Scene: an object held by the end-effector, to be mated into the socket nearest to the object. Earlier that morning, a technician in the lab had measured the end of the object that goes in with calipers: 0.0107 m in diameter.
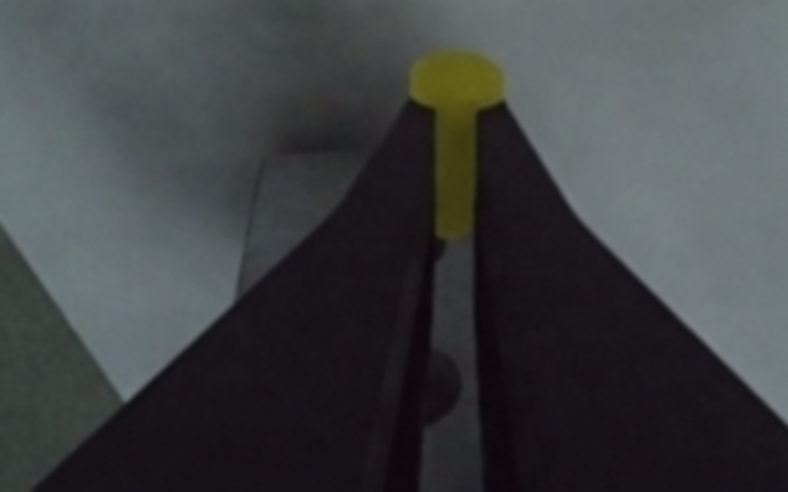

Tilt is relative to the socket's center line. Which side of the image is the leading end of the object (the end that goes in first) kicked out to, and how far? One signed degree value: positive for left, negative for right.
6°

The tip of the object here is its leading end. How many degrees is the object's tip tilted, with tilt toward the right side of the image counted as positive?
-6°

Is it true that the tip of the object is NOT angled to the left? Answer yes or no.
no

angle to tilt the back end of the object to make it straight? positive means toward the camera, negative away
-3°

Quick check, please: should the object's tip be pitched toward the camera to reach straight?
Yes

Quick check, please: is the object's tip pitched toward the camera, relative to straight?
No

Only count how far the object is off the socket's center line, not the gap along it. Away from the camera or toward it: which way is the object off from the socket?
toward

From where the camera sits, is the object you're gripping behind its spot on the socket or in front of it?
In front

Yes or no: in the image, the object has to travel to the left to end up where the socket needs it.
Yes
